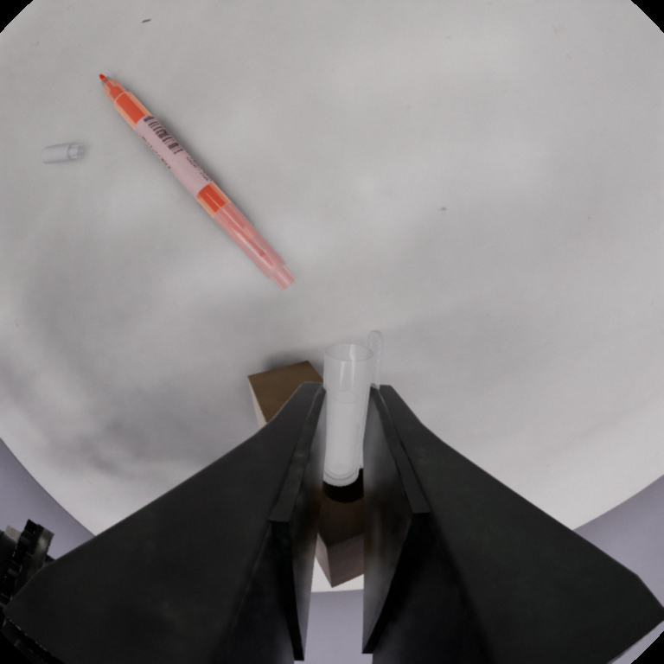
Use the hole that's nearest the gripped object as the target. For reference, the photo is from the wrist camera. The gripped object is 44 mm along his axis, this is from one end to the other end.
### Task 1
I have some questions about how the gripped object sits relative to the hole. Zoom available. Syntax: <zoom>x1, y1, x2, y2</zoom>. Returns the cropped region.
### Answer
<zoom>230, 270, 490, 530</zoom>
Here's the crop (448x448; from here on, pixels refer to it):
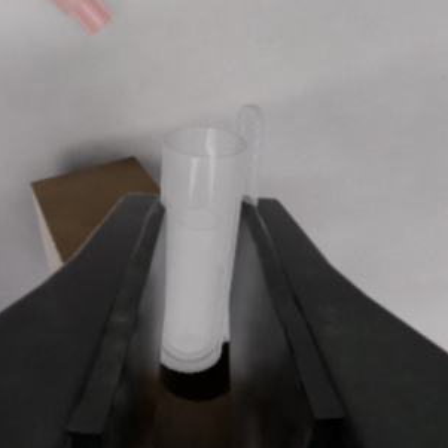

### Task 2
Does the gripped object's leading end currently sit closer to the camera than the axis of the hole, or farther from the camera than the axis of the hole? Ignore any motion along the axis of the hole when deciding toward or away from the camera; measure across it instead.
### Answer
Farther

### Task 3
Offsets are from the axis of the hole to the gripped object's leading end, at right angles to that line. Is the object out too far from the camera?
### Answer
Yes

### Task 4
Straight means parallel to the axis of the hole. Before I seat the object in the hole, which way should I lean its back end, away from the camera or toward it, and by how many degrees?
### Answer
Toward the camera, by 8 degrees.

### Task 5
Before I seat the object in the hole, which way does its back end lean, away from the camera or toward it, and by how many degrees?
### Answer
Away from the camera, by 8 degrees.

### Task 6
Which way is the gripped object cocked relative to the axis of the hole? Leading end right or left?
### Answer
Left

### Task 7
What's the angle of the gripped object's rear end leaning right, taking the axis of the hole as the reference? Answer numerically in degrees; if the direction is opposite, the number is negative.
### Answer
+5
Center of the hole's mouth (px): [208, 362]
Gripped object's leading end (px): [196, 346]
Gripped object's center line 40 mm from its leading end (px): [216, 136]
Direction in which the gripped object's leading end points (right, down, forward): [-0.05, 0.95, 0.31]
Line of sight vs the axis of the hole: 36 deg
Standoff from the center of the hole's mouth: 2 mm
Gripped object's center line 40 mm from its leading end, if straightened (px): [193, 154]
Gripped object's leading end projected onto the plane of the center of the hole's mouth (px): [196, 352]
